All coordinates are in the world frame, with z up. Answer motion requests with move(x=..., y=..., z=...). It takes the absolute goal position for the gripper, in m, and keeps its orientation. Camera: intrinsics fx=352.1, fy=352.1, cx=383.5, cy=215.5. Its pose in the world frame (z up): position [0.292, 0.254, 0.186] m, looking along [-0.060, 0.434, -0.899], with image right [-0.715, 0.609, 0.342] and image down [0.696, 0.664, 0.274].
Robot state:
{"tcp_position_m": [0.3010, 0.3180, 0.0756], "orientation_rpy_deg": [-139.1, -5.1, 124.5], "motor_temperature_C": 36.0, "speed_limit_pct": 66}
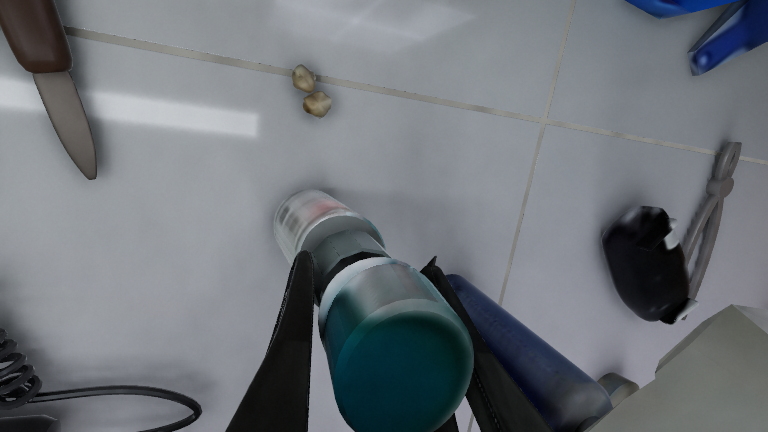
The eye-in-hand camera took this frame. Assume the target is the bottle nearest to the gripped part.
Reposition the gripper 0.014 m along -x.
move(x=0.2870, y=0.3180, z=0.0756)
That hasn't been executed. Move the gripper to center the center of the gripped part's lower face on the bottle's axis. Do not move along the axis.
move(x=0.2998, y=0.3177, z=0.0756)
